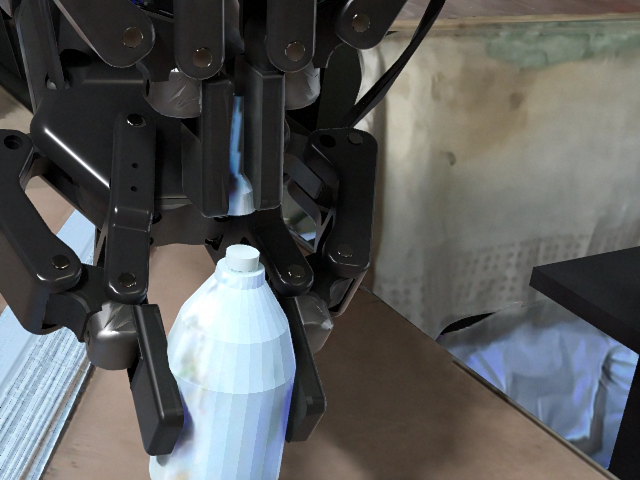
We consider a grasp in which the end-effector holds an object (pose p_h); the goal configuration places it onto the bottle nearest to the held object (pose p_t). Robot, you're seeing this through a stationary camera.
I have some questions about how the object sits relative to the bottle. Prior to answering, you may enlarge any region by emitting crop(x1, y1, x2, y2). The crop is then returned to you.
crop(50, 30, 340, 320)
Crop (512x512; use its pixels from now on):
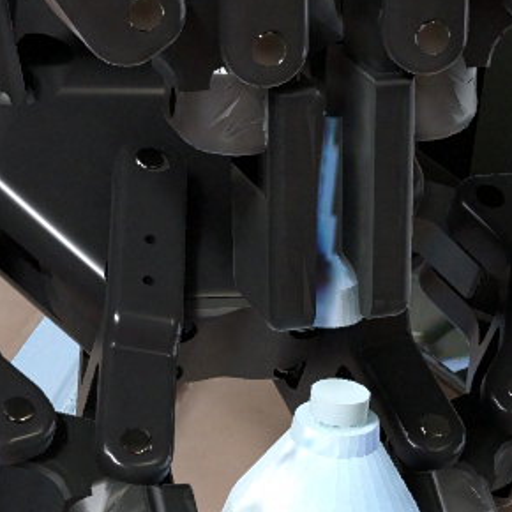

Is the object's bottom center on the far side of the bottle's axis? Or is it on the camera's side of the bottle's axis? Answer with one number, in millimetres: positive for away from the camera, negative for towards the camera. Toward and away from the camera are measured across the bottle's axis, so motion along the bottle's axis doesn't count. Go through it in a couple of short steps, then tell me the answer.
Bottom at [323, 311], bottle at [340, 391]
Gap along the axis ≈ 9.6 mm
Pushed straight on, it lands at [315, 367]
Its miss has a component of 20.3 px away from the camera
Scale that way ≈ 2.7 px/mm
Offset = 20.3 / 2.7 = 7.5 mm
Final answer: 7.5

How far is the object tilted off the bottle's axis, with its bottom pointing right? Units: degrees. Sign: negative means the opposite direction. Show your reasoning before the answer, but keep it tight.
Bottom at [323, 311]
30 mm back along its center line: [334, 124]
If it were straight, that would be at [346, 127]
The difference has a component of 12.3 px left
At about 6.73 px/mm, that's 12.3 / 6.73 = 1.8 mm
Its tail end leans asin(1.8 / 30) = 3° that way, so its bottom points right
Final answer: 3
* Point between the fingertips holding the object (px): [320, 299]
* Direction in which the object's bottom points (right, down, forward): [-0.08, 0.92, 0.38]
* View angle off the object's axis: 69°
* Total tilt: 4°
